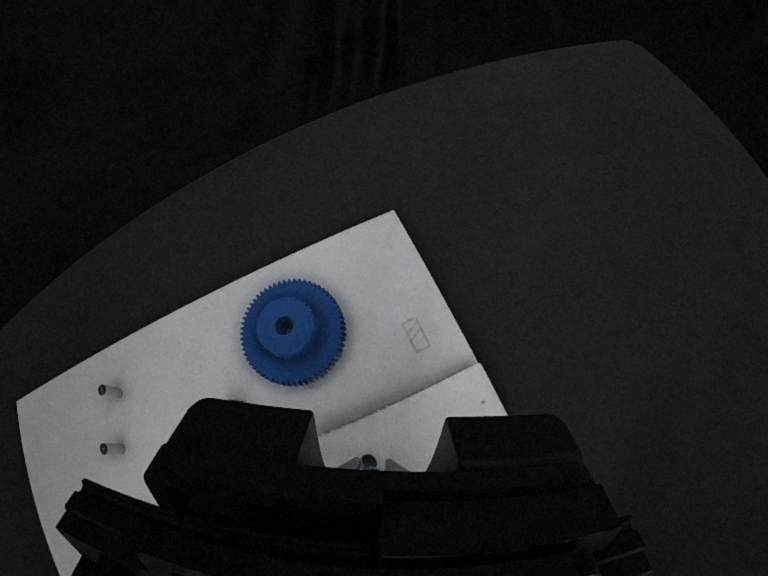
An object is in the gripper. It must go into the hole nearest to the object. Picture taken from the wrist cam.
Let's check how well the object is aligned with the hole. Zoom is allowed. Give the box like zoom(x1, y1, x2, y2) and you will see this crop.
zoom(320, 410, 420, 510)
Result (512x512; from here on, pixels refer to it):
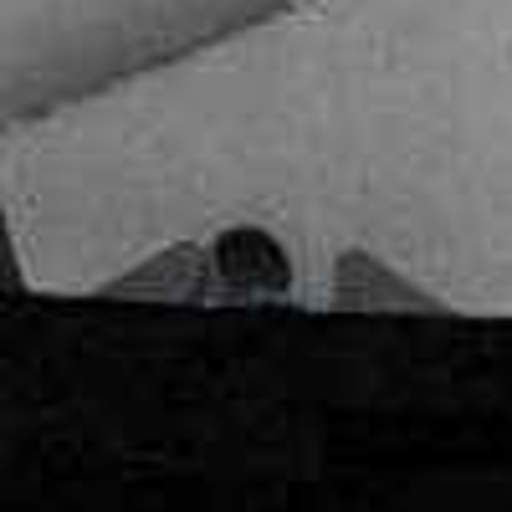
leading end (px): x=256, y=320
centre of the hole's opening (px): x=244, y=271
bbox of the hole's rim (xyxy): [199, 228, 289, 314]
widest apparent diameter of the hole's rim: 91 px
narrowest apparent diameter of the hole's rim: 86 px
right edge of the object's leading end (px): x=298, y=320
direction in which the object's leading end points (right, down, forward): [-0.06, 0.36, 0.93]
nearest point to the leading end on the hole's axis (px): x=243, y=272
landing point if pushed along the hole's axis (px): x=257, y=319

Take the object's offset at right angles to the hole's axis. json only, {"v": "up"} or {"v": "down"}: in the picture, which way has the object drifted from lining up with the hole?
{"v": "down"}

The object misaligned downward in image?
Yes

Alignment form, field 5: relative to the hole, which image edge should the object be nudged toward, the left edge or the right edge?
Left edge

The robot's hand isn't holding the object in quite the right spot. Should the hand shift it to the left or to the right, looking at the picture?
It should shift it to the left.
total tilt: 6.7°
